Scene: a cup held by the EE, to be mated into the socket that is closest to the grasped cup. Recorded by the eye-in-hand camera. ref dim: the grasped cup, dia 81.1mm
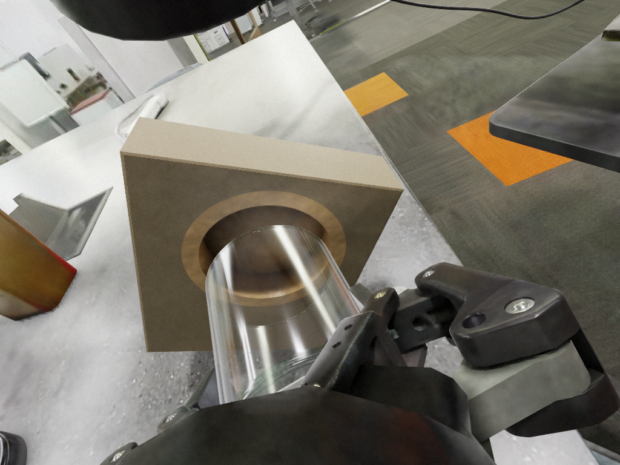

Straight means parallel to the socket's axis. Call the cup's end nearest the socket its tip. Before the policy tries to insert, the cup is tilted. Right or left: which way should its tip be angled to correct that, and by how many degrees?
Right, 9 degrees
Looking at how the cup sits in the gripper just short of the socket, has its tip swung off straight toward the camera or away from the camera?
Its tip has swung 10° away from the camera.
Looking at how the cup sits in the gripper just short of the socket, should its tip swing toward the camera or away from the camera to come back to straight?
Its tip should swing 10° toward the camera.
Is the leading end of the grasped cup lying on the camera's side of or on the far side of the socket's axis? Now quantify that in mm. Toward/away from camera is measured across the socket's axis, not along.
far side, 11.0 mm
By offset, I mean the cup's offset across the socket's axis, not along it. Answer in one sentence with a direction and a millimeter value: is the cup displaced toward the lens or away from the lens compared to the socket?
It is displaced 11.0 mm away from the lens.
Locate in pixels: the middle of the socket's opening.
(267, 257)
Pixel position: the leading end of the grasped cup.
(271, 279)
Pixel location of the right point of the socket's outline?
(331, 251)
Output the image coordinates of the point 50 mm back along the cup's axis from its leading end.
(292, 340)
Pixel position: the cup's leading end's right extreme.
(331, 266)
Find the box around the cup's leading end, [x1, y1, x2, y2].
[205, 224, 331, 326]
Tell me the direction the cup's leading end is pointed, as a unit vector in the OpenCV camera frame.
[-0.31, -0.51, 0.80]
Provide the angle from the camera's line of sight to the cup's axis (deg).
41 degrees
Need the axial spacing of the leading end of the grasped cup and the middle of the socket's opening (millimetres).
8.9 mm
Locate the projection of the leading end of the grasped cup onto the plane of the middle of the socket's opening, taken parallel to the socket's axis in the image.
(271, 269)
